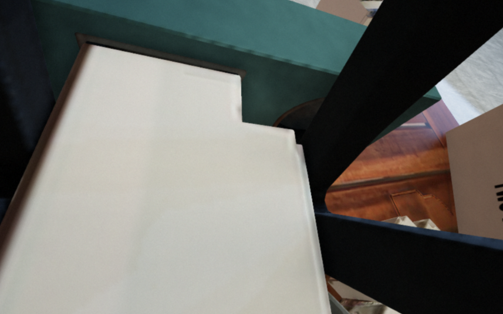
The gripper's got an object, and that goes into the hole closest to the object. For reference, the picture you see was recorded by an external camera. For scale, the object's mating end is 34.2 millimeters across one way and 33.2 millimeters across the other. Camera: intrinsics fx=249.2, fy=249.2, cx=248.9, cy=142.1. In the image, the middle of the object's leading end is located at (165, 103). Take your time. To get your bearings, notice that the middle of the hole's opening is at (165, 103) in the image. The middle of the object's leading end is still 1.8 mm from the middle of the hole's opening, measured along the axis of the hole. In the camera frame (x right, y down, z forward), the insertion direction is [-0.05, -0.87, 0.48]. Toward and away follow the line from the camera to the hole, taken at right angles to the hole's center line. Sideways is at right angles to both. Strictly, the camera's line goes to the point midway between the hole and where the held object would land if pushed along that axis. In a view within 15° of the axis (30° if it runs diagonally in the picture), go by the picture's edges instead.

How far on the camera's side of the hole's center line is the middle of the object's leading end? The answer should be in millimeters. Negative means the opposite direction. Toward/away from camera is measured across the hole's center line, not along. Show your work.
Leading end at (165, 103), hole at (165, 103)
Gap along the axis ≈ 1.8 mm
Pushed straight in, it lands at (166, 98)
Its miss has a component of 5.3 px towards the camera
Scale that way ≈ 2.13 px/mm
Offset = 5.3 / 2.13 = 2.5 mm
Final answer: 2.5
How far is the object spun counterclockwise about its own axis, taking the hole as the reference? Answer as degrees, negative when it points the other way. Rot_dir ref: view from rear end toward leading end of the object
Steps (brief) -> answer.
Across its leading end, its midline runs from (98, 92) to (223, 113)
Matched to the hole, that would run from (98, 92) to (223, 113)
So it's rolled about 0°
Final answer: 0
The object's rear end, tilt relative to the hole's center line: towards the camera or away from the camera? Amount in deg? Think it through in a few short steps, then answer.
Leading end at (165, 103)
30 mm back along its center line: (148, 212)
If it were straight, that would be at (149, 212)
The difference has a component of 0.7 px towards the camera
At about 1.11 px/mm, that's 0.7 / 1.11 = 0.6 mm
Its rear end leans asin(0.6 / 30) = 1° that way, so its leading end points away from the camera
Final answer: towards, 1°
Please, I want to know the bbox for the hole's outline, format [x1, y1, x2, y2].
[85, 40, 238, 140]
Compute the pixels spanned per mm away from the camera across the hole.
2.1
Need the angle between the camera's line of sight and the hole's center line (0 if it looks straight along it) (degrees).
53°
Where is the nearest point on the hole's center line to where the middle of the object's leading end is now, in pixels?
(164, 108)
